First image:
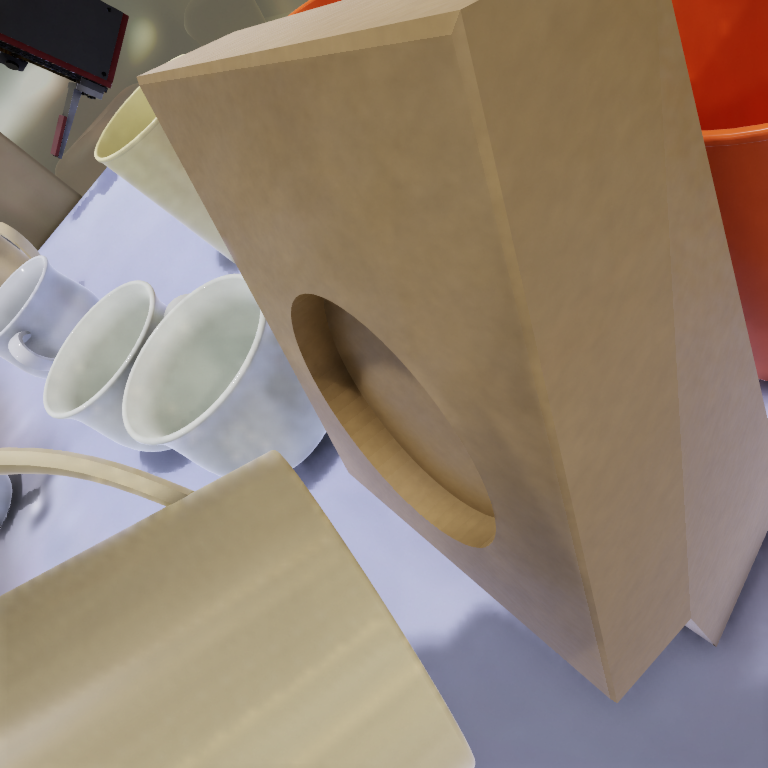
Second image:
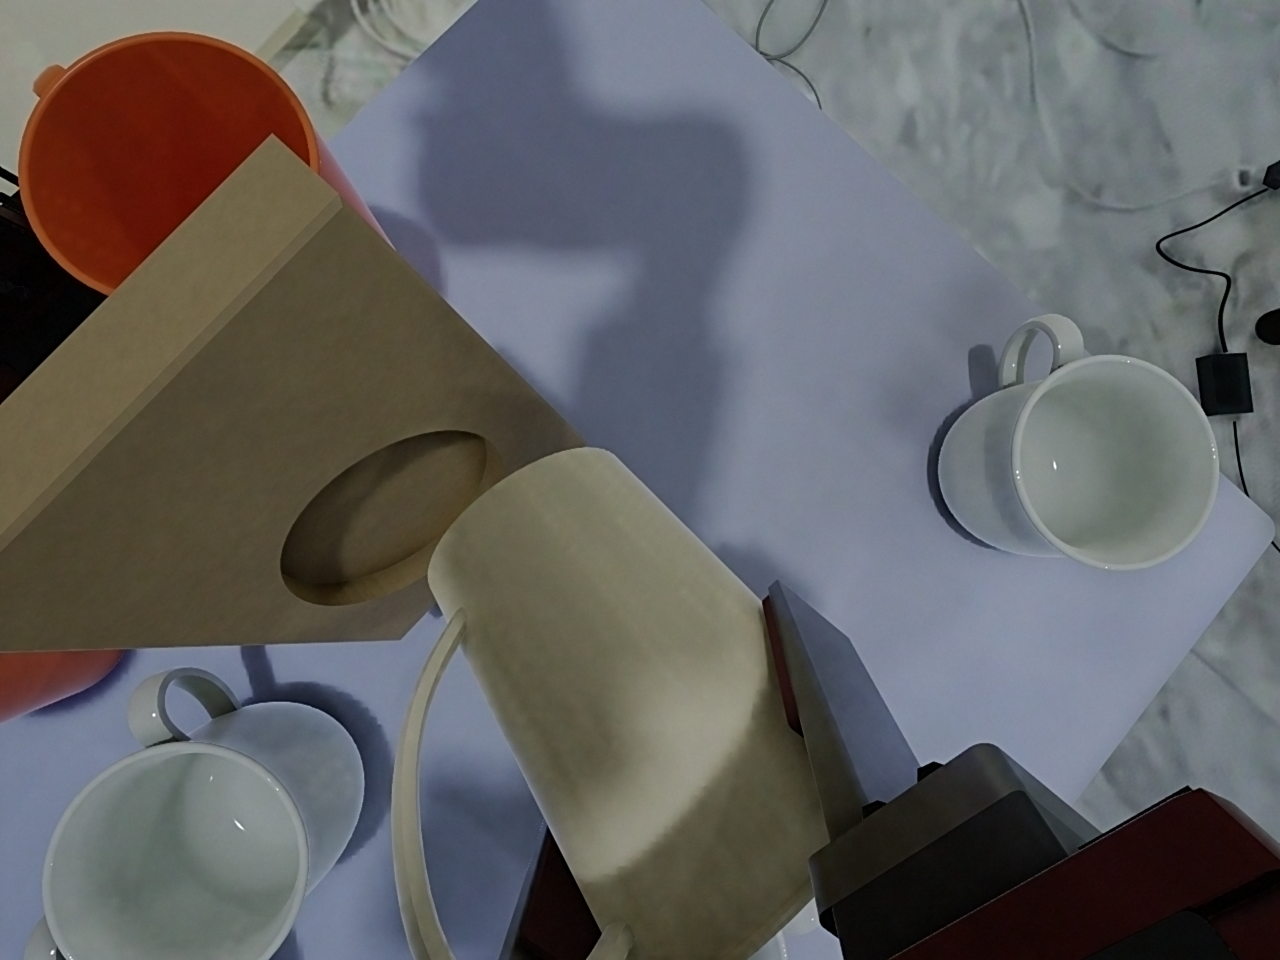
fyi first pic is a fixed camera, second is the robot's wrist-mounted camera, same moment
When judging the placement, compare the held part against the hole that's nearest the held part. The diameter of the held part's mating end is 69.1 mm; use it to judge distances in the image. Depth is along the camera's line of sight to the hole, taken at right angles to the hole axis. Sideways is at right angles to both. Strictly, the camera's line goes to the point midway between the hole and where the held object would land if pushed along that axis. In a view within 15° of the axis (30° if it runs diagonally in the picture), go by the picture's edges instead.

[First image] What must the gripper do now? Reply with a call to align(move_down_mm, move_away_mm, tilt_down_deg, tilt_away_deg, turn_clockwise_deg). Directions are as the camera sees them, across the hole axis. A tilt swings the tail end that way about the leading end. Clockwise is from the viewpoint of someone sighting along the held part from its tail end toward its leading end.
align(-25.3, 10.2, 5, -3, 0)
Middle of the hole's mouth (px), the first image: (383, 425)
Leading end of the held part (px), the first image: (366, 595)
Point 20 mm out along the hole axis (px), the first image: (315, 478)
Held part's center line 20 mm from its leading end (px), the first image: (277, 659)
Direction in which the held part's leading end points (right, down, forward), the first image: [0.82, -0.51, 0.26]
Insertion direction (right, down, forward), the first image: [0.76, -0.57, 0.31]
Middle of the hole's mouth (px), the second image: (407, 522)
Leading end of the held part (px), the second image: (533, 527)
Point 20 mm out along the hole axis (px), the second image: (443, 566)
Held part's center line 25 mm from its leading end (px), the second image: (578, 589)
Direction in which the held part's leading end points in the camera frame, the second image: [-0.61, -0.69, 0.38]
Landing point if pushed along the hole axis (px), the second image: (481, 471)
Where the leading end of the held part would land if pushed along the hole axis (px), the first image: (466, 506)
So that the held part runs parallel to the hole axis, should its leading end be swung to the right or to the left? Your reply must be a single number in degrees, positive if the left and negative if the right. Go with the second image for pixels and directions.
5.9
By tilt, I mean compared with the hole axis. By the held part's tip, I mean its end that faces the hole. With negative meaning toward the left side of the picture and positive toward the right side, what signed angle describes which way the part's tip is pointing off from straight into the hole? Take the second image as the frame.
+5.9°
